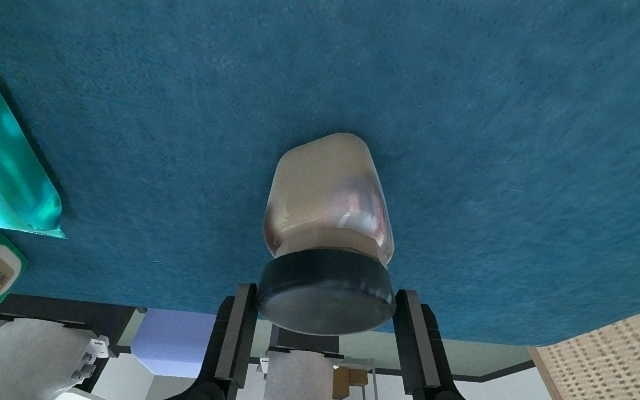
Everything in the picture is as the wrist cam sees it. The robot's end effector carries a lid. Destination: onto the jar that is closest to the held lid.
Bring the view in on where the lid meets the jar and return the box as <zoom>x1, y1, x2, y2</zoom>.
<zoom>230, 160, 460, 390</zoom>
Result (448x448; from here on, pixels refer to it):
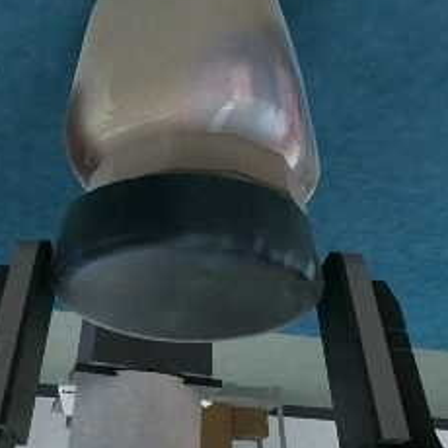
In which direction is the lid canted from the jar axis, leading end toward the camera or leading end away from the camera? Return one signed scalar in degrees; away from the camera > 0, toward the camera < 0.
-1
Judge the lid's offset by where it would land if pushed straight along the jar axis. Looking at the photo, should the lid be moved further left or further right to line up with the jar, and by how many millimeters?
Further right, 2.4 mm
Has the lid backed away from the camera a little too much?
No
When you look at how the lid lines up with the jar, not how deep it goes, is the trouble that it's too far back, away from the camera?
No
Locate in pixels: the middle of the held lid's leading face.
(185, 245)
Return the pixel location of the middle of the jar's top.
(195, 230)
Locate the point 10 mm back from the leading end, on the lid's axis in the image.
(185, 284)
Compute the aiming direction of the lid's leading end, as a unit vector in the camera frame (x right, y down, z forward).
[0.03, -0.72, 0.70]
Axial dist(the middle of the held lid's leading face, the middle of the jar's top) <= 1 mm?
No
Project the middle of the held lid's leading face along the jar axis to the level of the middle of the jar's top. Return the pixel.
(186, 221)
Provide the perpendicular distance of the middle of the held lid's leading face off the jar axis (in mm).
5.8
